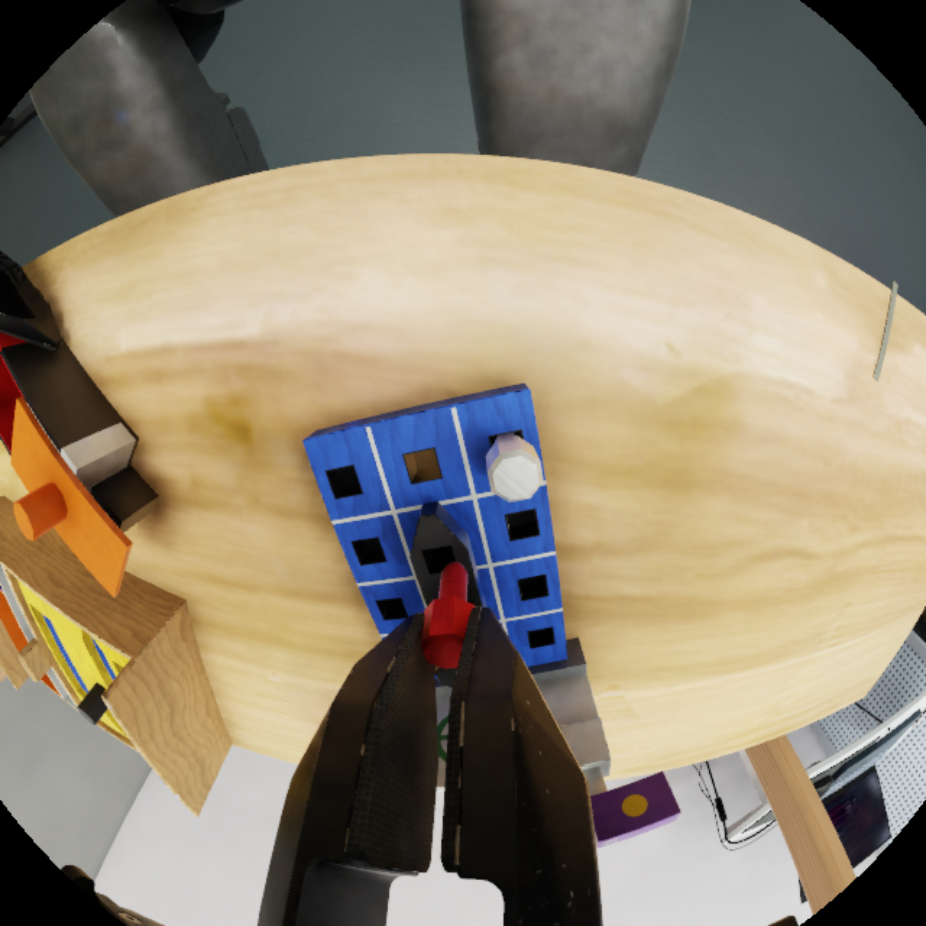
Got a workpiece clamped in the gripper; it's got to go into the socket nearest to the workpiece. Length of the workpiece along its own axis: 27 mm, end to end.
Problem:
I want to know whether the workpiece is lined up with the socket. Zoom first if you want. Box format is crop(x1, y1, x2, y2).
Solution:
crop(370, 540, 520, 690)
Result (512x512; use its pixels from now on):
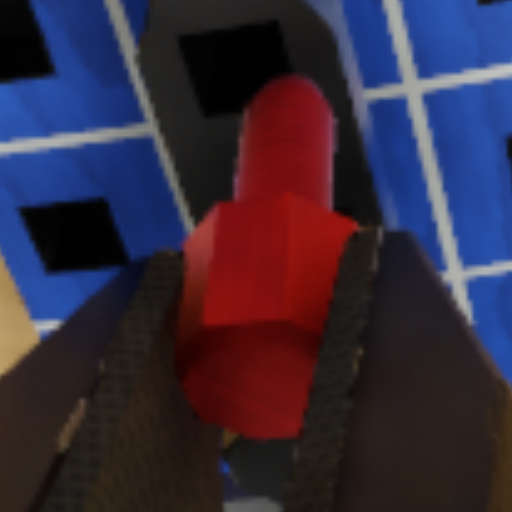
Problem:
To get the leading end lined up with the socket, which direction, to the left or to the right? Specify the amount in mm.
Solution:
3.9 mm left
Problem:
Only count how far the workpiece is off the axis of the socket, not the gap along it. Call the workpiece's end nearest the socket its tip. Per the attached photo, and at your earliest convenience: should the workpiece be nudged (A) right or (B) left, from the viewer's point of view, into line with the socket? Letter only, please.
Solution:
B
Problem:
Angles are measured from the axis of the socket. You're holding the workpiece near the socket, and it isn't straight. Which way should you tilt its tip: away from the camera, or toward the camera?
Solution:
away
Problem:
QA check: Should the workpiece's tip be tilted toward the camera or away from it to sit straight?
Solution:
The tip should be tilted 5.7° away from the camera.
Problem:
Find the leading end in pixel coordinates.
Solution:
(291, 94)
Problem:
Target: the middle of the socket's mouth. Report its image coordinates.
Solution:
(239, 70)
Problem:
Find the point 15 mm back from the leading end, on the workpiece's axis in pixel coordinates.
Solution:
(278, 245)
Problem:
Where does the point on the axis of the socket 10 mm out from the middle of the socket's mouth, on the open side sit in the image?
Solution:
(227, 151)
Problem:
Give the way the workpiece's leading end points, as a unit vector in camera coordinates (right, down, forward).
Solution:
[0.04, -0.43, 0.90]
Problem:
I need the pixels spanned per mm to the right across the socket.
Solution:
13.6
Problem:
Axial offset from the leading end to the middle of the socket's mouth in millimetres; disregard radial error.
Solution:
2.9 mm
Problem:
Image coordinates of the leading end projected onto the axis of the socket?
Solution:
(236, 92)
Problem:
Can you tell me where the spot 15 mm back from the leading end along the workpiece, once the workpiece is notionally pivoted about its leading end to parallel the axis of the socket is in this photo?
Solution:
(280, 229)
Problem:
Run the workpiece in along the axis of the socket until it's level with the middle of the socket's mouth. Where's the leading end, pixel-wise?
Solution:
(293, 72)
